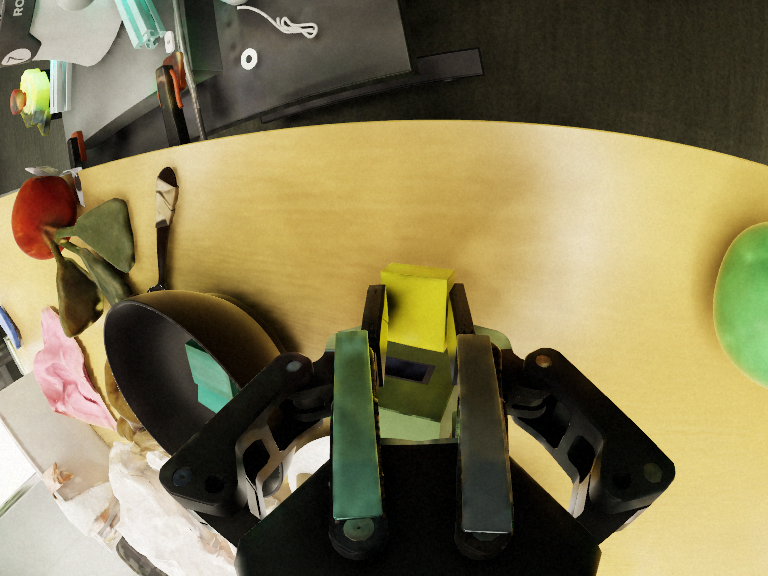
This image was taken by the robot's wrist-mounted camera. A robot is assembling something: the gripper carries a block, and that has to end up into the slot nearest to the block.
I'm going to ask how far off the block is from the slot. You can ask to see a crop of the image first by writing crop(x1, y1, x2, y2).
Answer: crop(340, 220, 540, 420)
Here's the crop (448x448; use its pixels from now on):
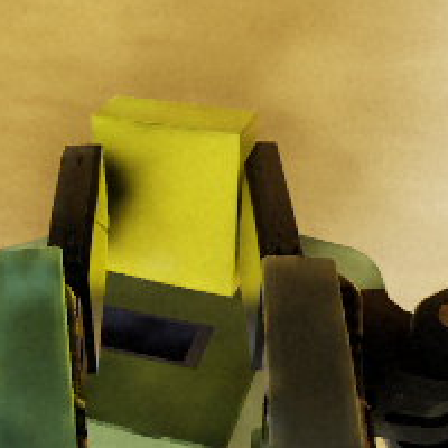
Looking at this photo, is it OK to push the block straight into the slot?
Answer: Not yet. Turn the block 5° counterclockwise, as seen from its back end. Shift the block 9.9 mm left and 6.0 mm away from the camera. Then slide it straight in.
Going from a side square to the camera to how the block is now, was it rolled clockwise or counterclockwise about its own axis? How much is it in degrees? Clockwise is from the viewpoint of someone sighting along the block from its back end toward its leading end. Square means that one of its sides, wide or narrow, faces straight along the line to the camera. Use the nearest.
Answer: 23° clockwise
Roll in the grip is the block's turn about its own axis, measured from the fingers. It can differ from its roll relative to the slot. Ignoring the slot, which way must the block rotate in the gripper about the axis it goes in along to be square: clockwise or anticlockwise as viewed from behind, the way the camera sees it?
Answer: anticlockwise
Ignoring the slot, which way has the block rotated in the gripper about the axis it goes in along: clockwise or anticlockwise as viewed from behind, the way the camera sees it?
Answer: clockwise
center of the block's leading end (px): (174, 270)
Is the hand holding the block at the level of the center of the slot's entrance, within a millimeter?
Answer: no
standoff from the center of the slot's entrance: 19.3 mm
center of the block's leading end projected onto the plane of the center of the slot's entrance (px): (172, 348)
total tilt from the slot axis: 2°
